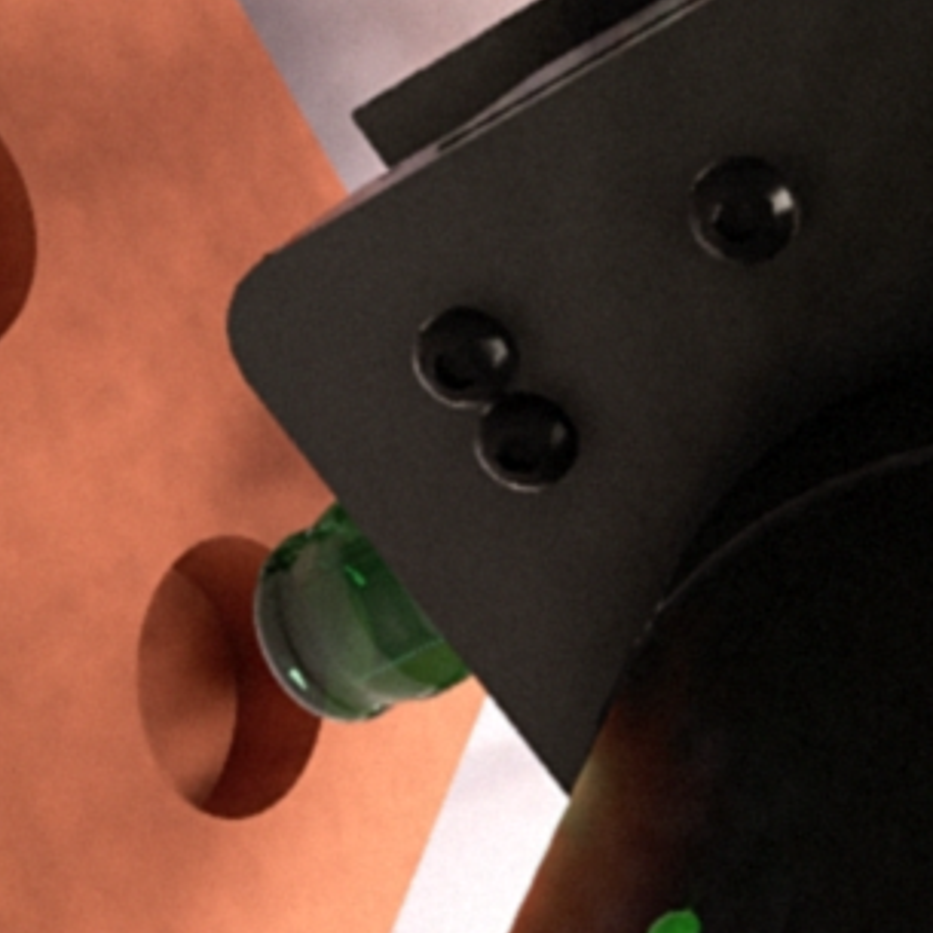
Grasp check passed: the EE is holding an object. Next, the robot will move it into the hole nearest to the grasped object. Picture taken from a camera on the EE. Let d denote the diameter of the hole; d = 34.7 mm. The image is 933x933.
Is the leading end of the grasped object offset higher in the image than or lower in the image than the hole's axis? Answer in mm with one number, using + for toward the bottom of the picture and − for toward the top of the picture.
-3

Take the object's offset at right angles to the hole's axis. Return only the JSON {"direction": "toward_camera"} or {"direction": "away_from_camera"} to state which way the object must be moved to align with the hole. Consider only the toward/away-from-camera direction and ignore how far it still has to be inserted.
{"direction": "toward_camera"}

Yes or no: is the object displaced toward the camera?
No

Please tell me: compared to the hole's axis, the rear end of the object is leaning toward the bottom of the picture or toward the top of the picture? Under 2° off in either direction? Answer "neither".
up

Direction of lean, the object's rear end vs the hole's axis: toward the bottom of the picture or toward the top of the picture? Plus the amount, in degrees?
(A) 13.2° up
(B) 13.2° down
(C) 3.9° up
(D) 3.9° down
A
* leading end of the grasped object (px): [322, 632]
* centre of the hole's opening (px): [239, 672]
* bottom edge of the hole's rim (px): [257, 815]
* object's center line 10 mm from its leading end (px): [383, 598]
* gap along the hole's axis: 6 mm
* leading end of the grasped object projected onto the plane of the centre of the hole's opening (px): [286, 640]
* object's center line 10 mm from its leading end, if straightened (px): [388, 615]
